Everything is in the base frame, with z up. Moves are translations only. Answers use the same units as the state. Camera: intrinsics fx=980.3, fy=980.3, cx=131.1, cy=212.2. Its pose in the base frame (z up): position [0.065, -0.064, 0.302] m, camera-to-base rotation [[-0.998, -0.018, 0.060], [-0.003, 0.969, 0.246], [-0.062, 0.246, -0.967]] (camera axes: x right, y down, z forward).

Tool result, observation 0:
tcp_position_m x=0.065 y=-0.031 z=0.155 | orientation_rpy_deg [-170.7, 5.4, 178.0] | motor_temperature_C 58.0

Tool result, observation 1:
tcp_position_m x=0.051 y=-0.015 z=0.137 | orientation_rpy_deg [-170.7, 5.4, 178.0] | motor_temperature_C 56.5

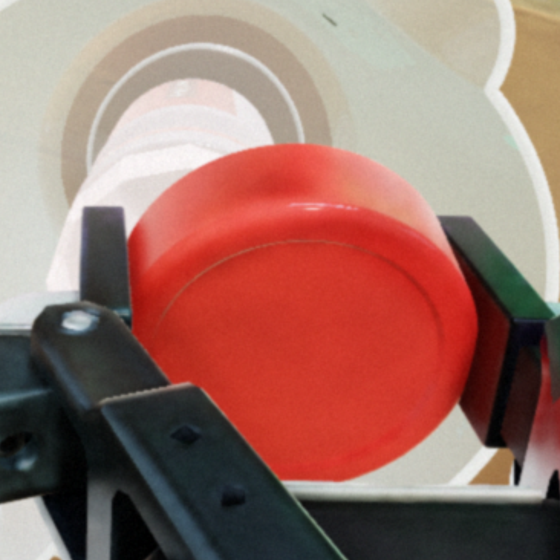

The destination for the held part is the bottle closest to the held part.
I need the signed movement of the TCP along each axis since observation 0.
x=-0.014 y=0.016 z=-0.018

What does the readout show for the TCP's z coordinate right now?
0.137

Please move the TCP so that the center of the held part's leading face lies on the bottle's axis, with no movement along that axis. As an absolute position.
x=0.068 y=-0.010 z=0.137
